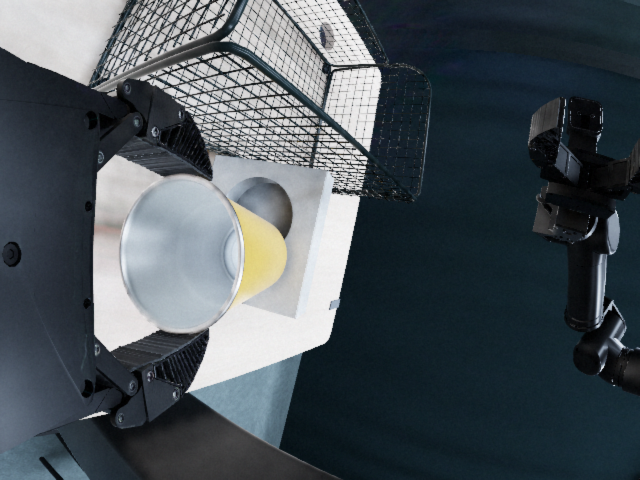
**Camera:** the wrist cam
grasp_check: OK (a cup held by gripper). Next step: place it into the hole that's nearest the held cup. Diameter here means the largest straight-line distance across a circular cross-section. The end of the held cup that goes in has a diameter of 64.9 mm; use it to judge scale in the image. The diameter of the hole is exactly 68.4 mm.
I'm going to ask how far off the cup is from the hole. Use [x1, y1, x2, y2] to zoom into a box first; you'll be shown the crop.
[100, 130, 400, 430]
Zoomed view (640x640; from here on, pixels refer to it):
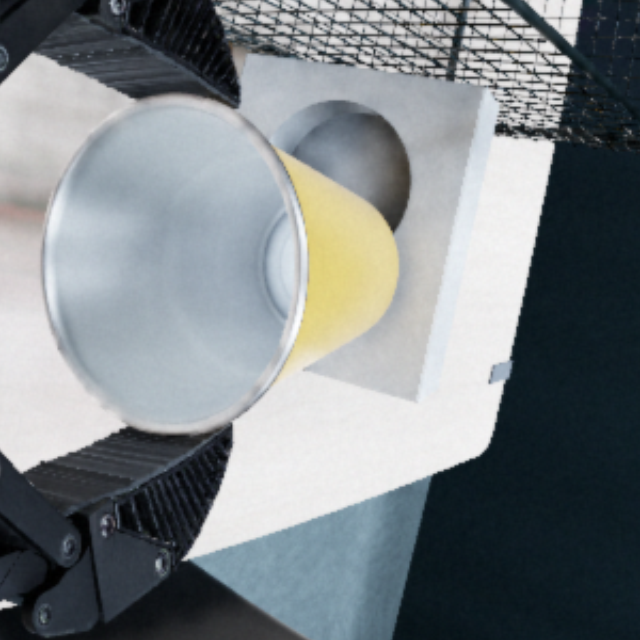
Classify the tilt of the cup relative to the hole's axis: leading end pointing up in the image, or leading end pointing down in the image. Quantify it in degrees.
0°
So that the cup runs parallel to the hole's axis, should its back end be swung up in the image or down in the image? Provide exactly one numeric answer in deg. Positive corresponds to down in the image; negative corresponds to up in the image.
0
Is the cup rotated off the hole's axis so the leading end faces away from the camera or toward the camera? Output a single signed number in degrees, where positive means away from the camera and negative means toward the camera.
0
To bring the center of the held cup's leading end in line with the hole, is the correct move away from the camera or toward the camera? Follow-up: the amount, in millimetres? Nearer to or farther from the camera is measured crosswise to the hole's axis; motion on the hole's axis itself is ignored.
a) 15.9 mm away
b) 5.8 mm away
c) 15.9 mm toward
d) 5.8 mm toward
b
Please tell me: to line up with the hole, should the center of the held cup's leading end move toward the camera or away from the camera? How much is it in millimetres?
Away, 5.8 mm
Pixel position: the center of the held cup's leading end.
(327, 265)
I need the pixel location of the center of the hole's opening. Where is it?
(329, 183)
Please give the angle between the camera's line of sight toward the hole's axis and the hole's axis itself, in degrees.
24°
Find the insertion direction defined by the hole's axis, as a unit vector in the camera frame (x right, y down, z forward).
[0.19, 0.05, 0.98]
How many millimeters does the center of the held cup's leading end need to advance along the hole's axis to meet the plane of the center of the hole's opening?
2.7 mm
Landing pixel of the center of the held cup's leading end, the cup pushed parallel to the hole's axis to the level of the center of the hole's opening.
(330, 265)
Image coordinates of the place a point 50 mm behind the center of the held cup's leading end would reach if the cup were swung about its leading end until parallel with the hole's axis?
(268, 265)
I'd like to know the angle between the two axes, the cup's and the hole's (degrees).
0°
